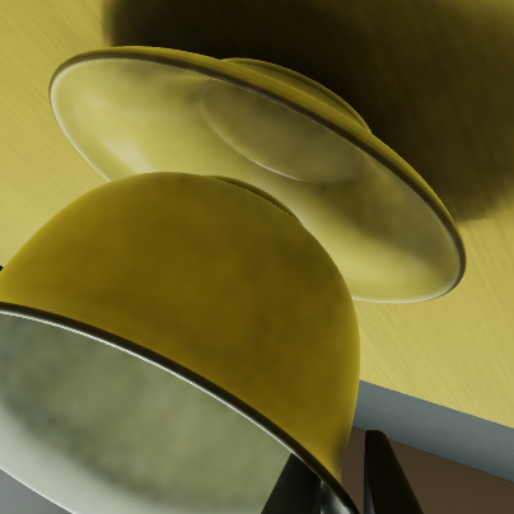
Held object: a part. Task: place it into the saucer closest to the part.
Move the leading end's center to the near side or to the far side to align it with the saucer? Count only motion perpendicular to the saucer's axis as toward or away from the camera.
near side
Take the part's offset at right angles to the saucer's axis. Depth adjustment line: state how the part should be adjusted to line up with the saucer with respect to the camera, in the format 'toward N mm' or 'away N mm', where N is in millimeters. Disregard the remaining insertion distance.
toward 4 mm
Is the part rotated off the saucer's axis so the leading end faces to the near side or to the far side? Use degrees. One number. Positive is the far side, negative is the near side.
+15
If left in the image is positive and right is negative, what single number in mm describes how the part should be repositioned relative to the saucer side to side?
+1 mm
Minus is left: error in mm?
1 mm
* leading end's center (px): [239, 227]
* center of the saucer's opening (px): [247, 196]
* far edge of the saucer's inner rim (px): [220, 252]
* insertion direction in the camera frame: [0.40, -0.82, 0.40]
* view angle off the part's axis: 57°
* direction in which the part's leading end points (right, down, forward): [0.35, -0.70, 0.62]
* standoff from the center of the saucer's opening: 6 mm
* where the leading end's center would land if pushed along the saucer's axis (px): [249, 205]
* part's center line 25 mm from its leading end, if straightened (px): [188, 331]
